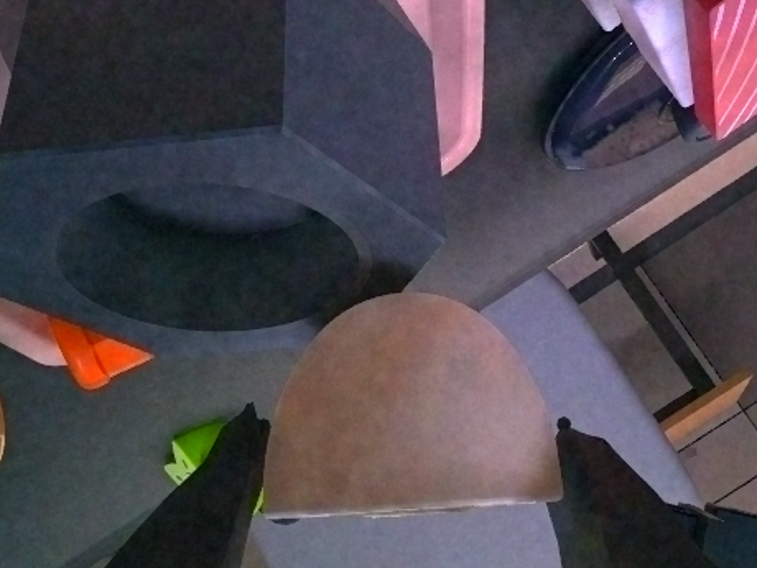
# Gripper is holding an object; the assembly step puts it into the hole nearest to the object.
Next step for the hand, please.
Tilt the object's back end 15° to the near side, pivoting on its leading end. Move the object 26.2 mm left and 2.2 mm to the near side. Then guide it straight in.
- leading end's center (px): (405,296)
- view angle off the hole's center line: 60°
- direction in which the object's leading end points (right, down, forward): [-0.06, -0.96, 0.28]
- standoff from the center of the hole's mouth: 3.4 mm
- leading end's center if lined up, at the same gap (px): (211,289)
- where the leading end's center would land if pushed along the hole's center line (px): (404,275)
